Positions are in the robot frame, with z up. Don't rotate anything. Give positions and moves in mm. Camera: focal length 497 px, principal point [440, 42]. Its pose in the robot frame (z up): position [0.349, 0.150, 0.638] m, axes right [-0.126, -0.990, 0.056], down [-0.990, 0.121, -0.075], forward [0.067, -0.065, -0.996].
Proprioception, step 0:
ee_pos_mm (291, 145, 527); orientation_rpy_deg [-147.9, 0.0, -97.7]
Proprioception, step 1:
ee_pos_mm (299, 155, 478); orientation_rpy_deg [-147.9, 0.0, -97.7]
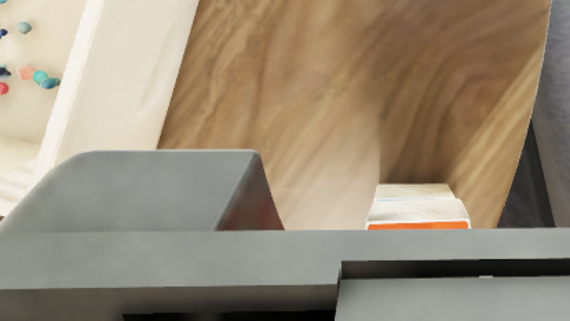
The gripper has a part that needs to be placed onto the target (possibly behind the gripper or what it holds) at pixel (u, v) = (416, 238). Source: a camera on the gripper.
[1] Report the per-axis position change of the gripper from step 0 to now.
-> (8, 10, -49)
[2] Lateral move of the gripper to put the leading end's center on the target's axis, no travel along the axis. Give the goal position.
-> (297, 156, 478)
